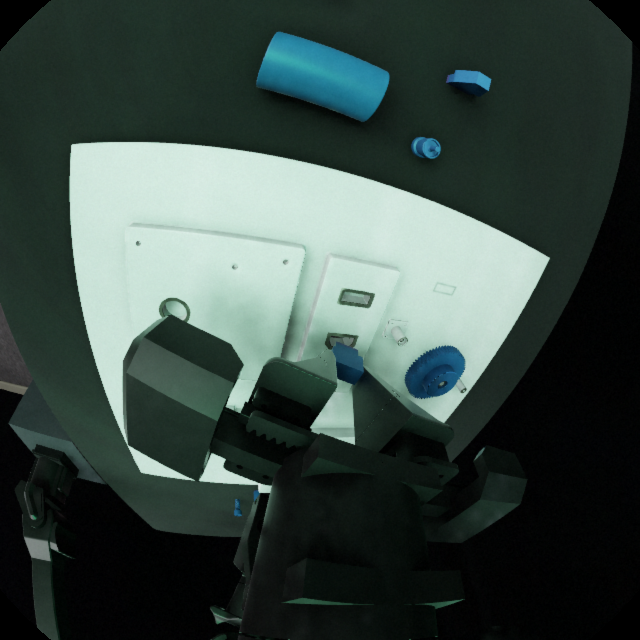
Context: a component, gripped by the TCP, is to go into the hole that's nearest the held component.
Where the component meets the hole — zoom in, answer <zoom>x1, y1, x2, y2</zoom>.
<zoom>290, 300, 390, 400</zoom>
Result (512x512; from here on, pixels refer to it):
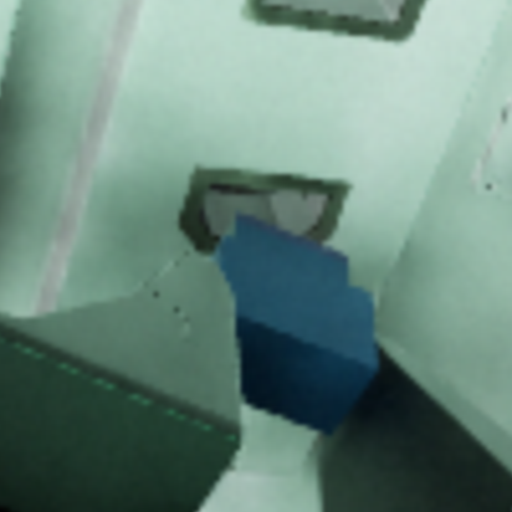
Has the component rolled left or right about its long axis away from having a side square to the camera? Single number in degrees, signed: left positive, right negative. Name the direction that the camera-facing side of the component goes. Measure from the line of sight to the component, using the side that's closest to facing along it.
-24
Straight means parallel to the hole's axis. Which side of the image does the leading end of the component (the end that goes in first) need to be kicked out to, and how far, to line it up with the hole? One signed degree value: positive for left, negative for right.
11°
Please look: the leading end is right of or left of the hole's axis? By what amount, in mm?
right, 1.0 mm
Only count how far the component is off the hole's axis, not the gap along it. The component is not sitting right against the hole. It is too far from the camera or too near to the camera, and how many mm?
Too near to the camera, by 2.8 mm.
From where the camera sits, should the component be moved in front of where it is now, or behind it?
behind
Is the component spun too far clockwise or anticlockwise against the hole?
clockwise
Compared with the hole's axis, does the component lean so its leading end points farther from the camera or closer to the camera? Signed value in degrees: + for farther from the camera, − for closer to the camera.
13
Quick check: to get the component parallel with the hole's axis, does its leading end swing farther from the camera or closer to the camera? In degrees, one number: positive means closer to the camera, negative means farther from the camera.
13
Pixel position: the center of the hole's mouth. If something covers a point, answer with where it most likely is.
(259, 216)
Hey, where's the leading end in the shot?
(281, 255)
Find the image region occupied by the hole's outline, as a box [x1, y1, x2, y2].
[198, 184, 327, 245]
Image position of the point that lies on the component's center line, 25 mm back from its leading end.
(278, 365)
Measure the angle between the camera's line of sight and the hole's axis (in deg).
42°
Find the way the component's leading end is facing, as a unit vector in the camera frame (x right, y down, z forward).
[0.09, -0.44, 0.89]
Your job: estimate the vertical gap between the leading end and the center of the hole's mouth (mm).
12.1 mm
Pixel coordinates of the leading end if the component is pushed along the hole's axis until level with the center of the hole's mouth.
(261, 200)
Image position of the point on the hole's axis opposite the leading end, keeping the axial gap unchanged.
(278, 272)
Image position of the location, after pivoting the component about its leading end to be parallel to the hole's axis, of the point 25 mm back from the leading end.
(327, 387)
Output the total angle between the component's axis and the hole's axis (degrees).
17°
